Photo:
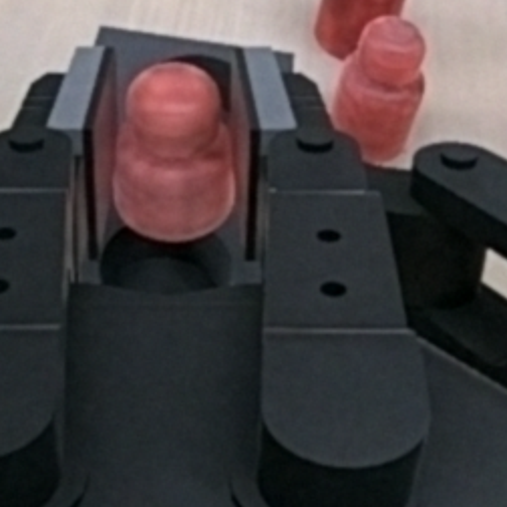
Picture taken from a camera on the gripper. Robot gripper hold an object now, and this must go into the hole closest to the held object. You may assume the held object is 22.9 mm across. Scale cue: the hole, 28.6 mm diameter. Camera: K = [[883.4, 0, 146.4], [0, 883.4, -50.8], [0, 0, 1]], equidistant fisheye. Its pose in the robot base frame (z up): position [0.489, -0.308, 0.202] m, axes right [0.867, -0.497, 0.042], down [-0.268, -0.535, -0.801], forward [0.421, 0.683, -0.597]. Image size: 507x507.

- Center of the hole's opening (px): [166, 268]
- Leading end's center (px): [174, 196]
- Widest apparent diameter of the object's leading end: 119 px
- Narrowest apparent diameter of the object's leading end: 88 px
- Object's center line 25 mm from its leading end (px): [173, 101]
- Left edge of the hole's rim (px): [99, 260]
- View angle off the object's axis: 41 deg
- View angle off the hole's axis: 33 deg
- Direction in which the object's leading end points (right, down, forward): [0.02, 0.84, 0.54]
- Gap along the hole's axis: 23.2 mm
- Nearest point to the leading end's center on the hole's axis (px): [173, 203]
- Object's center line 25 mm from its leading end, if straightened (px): [183, 109]
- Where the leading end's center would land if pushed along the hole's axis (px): [166, 261]

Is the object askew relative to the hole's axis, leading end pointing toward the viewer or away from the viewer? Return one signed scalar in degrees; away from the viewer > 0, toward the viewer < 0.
-4

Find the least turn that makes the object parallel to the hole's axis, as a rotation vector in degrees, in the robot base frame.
[6, 1, 0]

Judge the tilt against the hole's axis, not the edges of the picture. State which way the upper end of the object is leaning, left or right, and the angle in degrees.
Left, 4 degrees

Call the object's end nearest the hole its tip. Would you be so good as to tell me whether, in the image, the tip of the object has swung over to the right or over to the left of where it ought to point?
It has swung 4° over to the right.

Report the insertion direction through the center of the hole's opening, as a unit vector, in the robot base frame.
[0.00, 0.00, -1.00]

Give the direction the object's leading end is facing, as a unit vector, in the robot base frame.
[0.02, -0.10, -1.00]

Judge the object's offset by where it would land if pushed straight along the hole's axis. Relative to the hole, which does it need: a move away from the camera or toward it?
toward

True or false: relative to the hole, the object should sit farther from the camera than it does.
False
